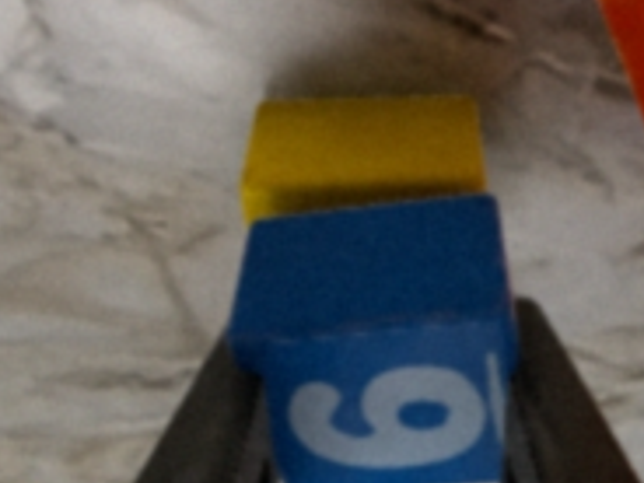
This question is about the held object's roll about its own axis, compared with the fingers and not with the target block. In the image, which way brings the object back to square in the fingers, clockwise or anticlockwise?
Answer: clockwise
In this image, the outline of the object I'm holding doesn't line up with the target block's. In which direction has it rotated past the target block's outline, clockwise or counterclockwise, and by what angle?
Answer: Counterclockwise, 8°.
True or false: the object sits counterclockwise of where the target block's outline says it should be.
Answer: True.
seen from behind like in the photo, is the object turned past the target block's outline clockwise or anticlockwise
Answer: anticlockwise
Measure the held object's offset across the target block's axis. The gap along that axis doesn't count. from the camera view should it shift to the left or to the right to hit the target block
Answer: to the left
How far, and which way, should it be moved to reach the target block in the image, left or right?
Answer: 3.0 mm left
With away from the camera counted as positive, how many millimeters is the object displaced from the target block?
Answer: -1.7 mm
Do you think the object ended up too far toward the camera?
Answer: Yes
